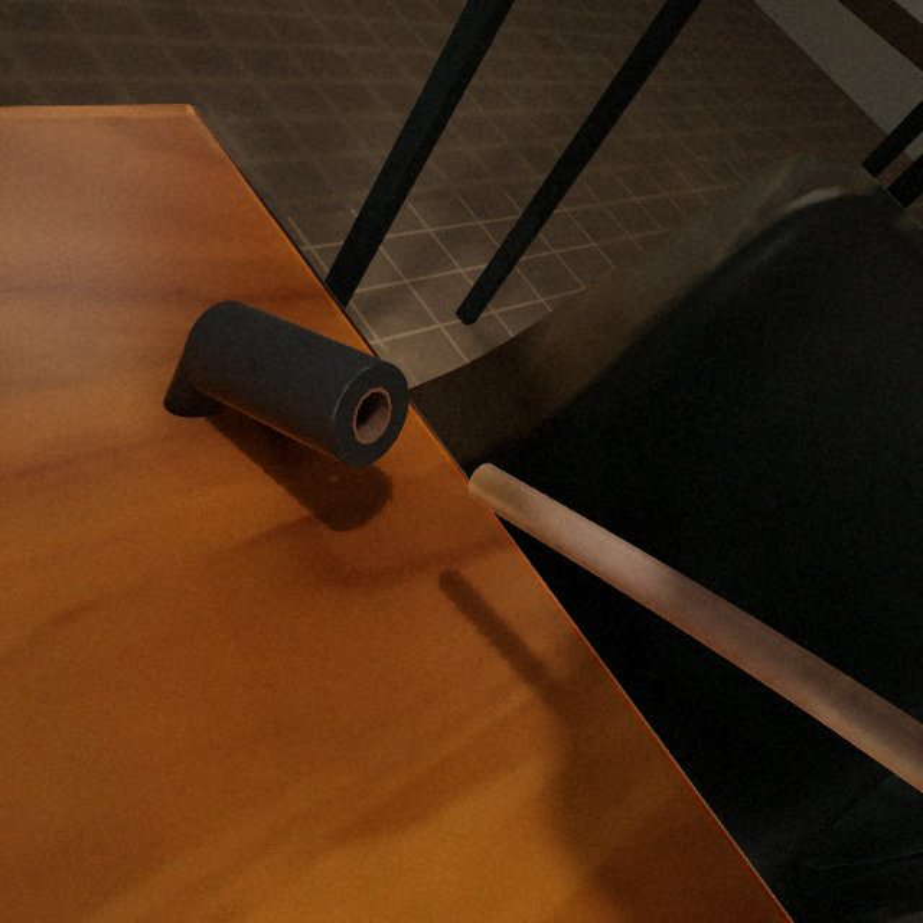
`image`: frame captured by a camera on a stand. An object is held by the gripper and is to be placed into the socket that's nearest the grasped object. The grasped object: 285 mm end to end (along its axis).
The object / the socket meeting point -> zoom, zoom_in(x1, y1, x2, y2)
zoom_in(280, 290, 630, 640)
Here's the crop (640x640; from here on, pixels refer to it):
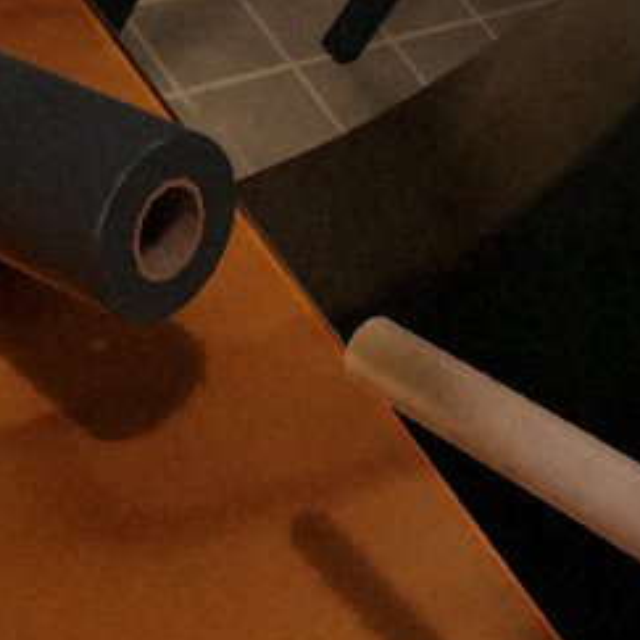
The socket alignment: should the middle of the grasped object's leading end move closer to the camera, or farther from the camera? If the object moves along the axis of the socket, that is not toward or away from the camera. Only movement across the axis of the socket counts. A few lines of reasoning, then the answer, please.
Leading end at (366, 349), socket at (169, 230)
Gap along the axis ≈ 30.9 mm
Pushed straight in, it lands at (181, 262)
Its miss has a component of 24.3 px farther from the camera
Scale that way ≈ 4.71 px/mm
Offset = 24.3 / 4.71 = 5.2 mm
So: closer
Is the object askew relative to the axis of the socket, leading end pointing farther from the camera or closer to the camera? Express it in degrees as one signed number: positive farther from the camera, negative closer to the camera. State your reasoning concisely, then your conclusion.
If it were straight, the object would be seen about 60° from end-on
It's seen about 53° from end-on
Its rear end leans 60 - 53 = 7° closer to the camera, so its leading end points farther from the camera
So: 7
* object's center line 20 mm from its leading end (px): (488, 418)
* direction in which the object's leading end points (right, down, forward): [-0.68, -0.38, 0.63]
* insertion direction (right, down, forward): [-0.77, -0.36, 0.52]
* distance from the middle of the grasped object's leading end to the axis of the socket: 6.0 mm
